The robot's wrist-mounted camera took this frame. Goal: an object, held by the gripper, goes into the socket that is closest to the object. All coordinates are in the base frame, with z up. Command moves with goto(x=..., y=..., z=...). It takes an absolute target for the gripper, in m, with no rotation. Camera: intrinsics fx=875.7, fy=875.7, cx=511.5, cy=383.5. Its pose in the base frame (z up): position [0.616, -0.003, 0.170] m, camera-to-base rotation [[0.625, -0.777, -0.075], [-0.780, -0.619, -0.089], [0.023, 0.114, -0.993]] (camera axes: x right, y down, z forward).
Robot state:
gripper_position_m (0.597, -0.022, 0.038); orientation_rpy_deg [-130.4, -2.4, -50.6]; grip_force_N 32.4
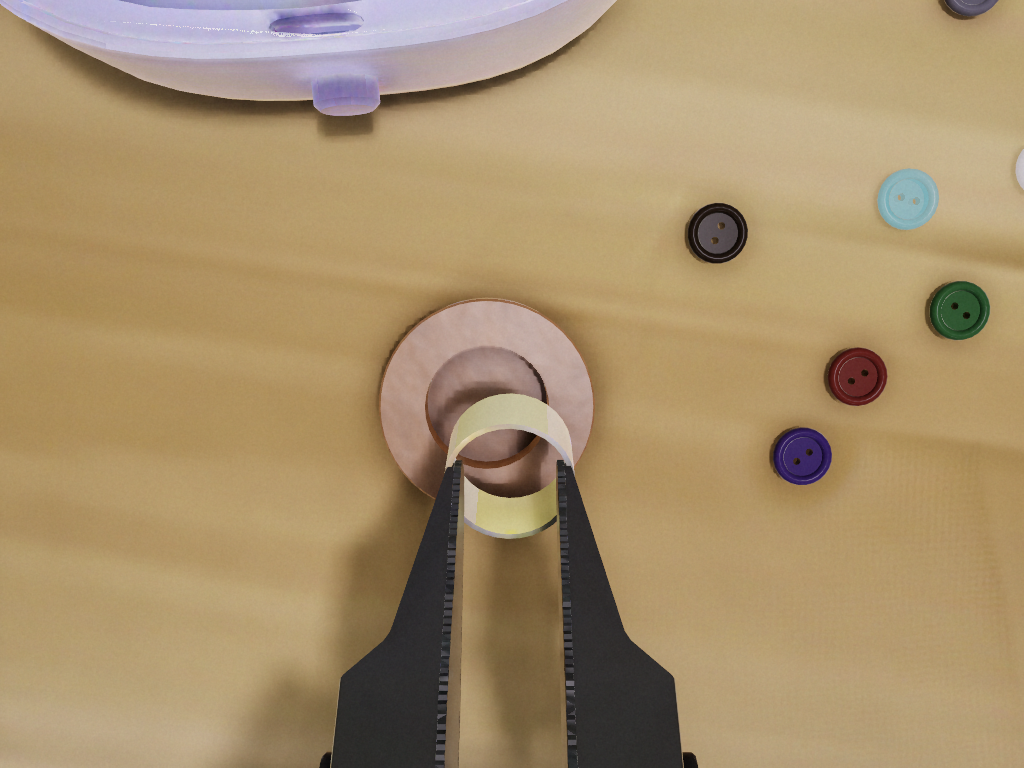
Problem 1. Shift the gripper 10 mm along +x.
goto(x=0.607, y=-0.022, z=0.038)

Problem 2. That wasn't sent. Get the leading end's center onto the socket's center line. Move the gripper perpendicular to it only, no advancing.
goto(x=0.598, y=-0.016, z=0.038)
